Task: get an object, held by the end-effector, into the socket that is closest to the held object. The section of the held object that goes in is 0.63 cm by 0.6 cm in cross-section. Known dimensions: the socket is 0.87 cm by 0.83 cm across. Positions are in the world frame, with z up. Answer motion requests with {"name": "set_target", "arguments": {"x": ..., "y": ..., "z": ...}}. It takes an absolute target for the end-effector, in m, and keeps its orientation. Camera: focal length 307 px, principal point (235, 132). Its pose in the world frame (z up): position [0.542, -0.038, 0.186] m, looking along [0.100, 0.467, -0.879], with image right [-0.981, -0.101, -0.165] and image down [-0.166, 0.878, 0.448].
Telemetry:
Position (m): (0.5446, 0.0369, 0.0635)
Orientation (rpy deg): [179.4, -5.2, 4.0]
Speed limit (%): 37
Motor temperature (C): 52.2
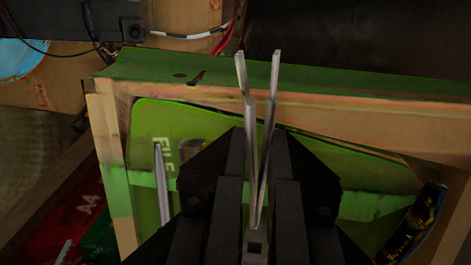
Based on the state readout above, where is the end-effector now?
(0.5446, 0.0369, 0.0635)
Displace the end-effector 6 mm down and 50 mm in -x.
{"name": "set_target", "arguments": {"x": 0.4946, "y": 0.0369, "z": 0.0575}}
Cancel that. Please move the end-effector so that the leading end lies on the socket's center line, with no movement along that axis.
{"name": "set_target", "arguments": {"x": 0.5446, "y": 0.0369, "z": 0.0620}}
